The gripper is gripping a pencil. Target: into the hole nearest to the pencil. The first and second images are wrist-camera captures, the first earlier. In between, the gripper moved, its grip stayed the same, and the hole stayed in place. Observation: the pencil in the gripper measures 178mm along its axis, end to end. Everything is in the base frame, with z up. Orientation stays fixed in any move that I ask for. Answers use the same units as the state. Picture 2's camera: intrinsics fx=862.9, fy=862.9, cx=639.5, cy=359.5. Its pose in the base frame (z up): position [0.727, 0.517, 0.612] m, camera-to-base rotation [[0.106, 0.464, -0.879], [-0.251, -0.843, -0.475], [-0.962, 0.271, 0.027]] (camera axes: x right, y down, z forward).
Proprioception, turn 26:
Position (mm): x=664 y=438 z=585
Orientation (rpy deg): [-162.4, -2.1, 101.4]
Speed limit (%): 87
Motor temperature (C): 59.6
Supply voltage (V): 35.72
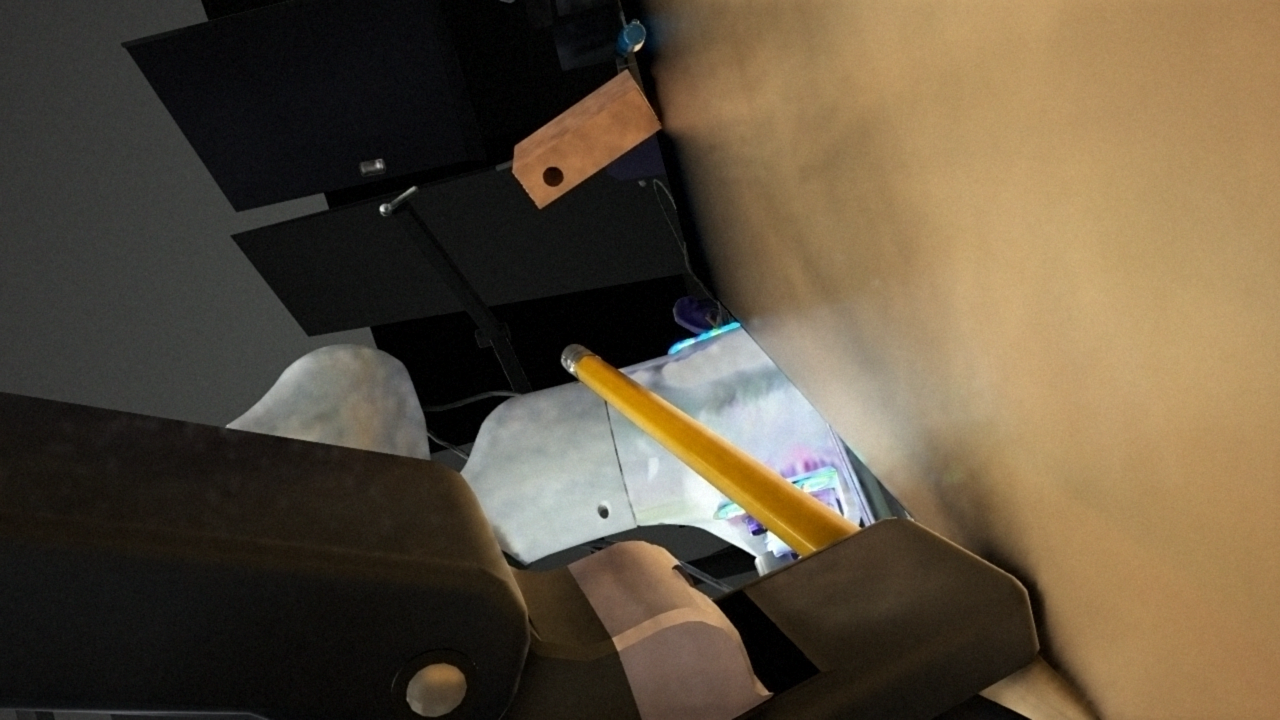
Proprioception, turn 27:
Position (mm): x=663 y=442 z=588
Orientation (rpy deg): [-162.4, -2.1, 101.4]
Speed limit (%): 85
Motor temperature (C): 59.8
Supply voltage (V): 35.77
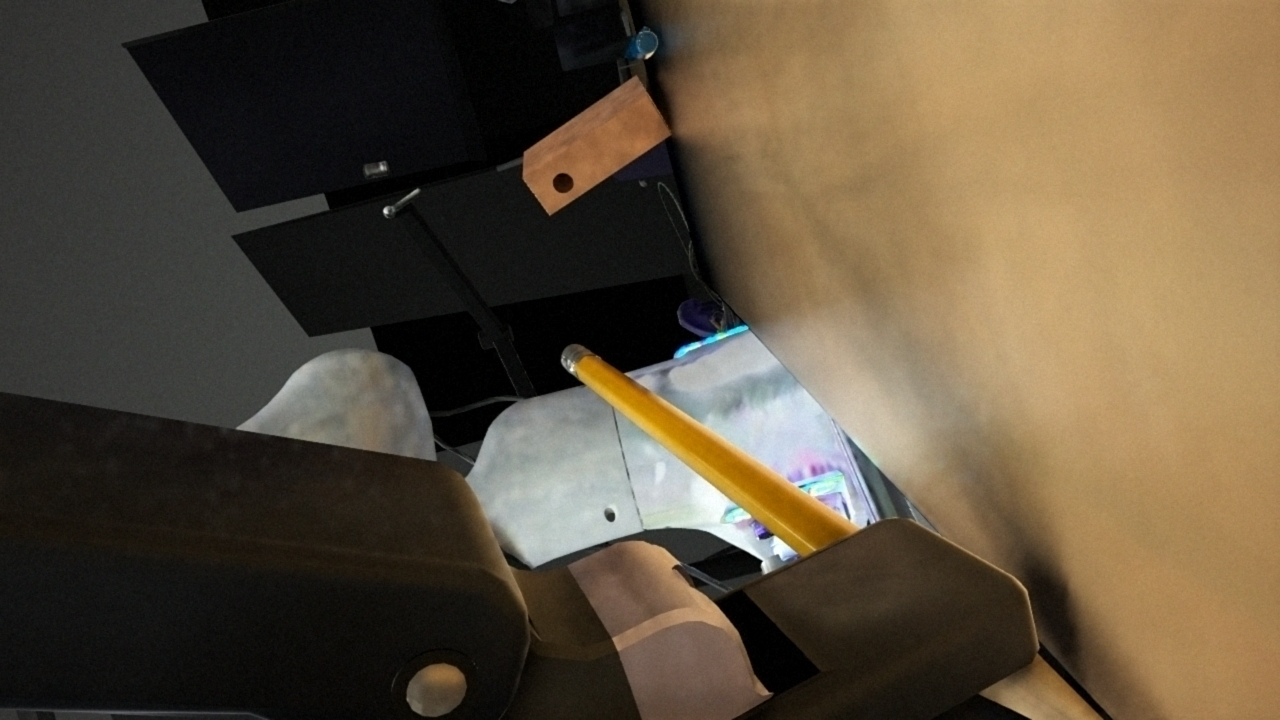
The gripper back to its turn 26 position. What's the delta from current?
x=1 y=-4 z=-3
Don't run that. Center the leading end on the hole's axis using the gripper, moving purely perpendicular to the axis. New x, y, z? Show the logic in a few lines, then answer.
Now at x=663 y=442 z=588
Move by x=0 y=-4 z=0
x: 663 + 0 = 663
y: 442 - 4 = 438
z: 588 + 0 = 588
So: x=663 y=438 z=588
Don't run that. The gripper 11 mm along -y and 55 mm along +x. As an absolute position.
x=718 y=431 z=588
